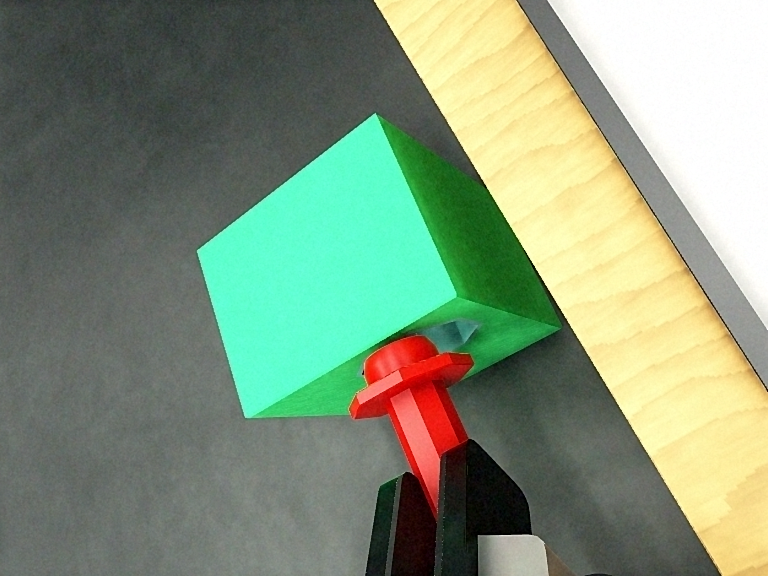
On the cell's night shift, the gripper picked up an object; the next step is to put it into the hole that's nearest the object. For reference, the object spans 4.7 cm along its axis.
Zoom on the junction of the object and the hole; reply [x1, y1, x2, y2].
[240, 240, 540, 540]
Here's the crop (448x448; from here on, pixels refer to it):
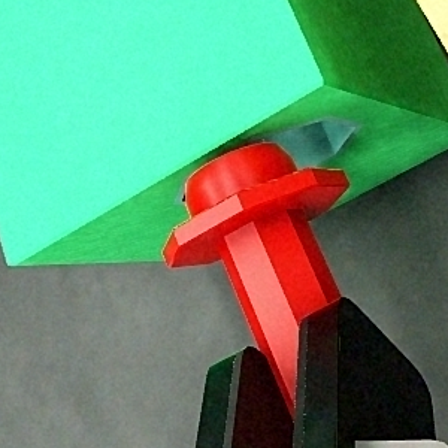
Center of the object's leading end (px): (232, 165)
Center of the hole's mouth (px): (268, 164)
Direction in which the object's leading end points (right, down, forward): [-0.38, -0.86, 0.34]
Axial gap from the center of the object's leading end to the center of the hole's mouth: 0.23 cm
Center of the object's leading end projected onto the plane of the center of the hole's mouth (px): (227, 151)

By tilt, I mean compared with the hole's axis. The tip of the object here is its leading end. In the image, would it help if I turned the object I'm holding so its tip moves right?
Yes

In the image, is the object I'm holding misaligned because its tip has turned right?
No

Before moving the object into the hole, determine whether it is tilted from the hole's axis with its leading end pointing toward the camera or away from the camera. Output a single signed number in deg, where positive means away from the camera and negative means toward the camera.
-1

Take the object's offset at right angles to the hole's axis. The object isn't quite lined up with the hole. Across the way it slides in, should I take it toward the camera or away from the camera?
away

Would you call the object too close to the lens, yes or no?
Yes

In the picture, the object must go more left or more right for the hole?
More right

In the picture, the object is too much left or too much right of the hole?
Too much left
